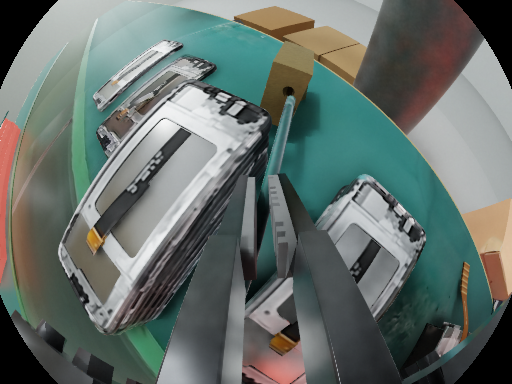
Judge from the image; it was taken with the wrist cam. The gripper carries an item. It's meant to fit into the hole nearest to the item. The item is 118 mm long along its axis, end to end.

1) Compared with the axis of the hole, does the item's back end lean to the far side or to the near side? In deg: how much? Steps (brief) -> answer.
If it were straight, the item would be seen about 32° from end-on
It's seen about 38° from end-on
Its back end leans 38 - 32 = 6° to the far side, so its leading end points to the near side
So: 6° to the far side
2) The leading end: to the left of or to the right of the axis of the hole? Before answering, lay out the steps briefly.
Leading end at [291, 98], hole at [288, 92]
Gap along the axis ≈ 4.3 mm
Pushed straight in, it lands at [292, 95]
Its miss has a component of 4.3 px right
Scale that way ≈ 1.6 px/mm
Offset = 4.3 / 1.6 = 2.7 mm
So: Right
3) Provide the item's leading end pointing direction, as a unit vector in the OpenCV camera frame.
[0.26, -0.89, 0.37]
